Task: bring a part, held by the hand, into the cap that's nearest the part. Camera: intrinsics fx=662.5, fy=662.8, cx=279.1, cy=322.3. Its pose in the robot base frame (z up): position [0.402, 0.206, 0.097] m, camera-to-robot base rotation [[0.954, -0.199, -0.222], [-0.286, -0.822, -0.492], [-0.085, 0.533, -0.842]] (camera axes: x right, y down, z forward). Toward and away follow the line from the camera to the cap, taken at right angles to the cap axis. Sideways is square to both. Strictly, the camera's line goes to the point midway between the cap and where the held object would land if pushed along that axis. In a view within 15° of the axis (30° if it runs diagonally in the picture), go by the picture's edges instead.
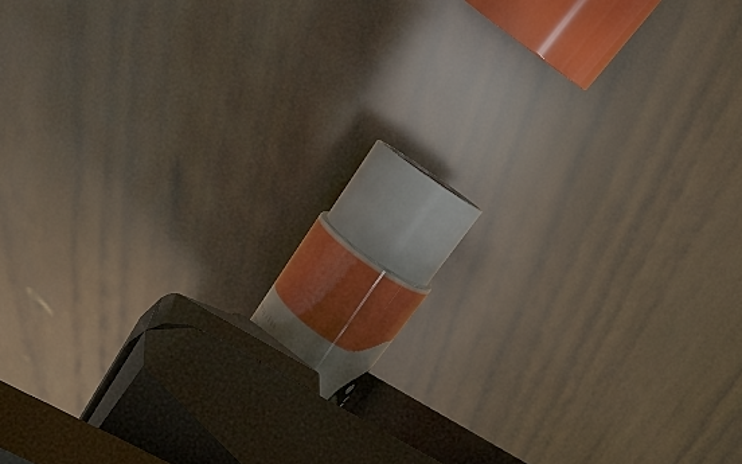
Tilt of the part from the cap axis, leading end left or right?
Left

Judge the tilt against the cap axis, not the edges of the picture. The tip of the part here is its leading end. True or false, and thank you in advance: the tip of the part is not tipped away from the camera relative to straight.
False

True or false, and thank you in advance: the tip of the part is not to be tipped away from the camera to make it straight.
True

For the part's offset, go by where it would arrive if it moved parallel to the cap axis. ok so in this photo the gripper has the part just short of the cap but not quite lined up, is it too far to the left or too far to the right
too far to the right

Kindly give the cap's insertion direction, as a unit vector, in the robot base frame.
[0.75, 0.67, 0.00]

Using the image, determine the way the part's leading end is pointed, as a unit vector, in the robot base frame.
[0.74, 0.65, -0.18]
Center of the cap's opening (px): (522, 43)
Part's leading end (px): (430, 174)
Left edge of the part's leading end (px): (378, 139)
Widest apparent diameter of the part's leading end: 127 px
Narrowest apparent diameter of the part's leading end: 5 px
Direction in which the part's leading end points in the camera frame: [0.53, -0.78, -0.33]
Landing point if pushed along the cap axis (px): (529, 48)
